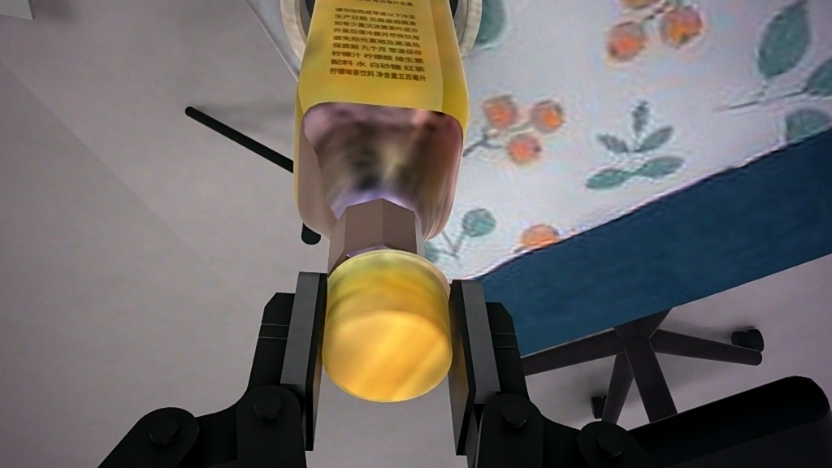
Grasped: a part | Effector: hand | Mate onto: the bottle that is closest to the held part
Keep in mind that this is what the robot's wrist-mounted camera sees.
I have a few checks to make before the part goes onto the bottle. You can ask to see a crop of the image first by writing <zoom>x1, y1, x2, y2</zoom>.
<zoom>250, 200, 470, 420</zoom>
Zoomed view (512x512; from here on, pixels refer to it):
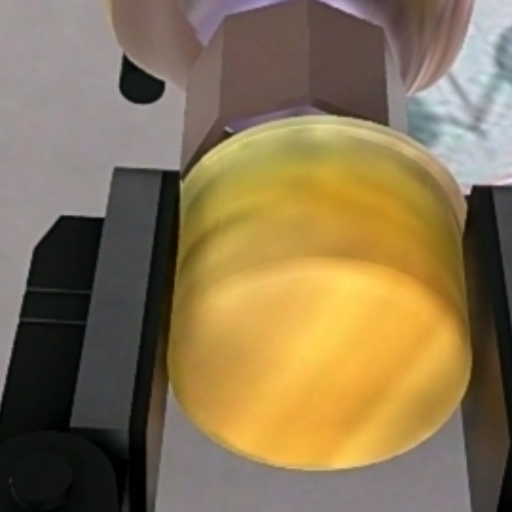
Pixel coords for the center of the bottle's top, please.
(296, 183)
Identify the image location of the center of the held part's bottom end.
(320, 227)
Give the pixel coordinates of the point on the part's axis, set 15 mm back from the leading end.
(320, 327)
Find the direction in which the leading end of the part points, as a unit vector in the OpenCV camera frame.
[-0.03, -0.62, 0.79]
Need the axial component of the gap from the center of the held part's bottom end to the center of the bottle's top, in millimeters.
9.2
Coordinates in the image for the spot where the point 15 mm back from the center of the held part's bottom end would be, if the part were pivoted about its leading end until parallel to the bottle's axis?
(321, 328)
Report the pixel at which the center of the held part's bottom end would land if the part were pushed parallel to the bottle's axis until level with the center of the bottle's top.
(320, 171)
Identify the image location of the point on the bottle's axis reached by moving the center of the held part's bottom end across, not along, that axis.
(296, 239)
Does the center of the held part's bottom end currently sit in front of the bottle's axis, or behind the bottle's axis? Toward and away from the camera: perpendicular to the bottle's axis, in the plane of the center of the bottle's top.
in front
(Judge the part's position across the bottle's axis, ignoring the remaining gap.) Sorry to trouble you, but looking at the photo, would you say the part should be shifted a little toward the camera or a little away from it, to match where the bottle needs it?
away
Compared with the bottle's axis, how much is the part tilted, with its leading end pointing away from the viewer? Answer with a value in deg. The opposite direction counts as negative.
1
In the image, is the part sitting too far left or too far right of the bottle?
Right
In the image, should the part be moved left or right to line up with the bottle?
Left
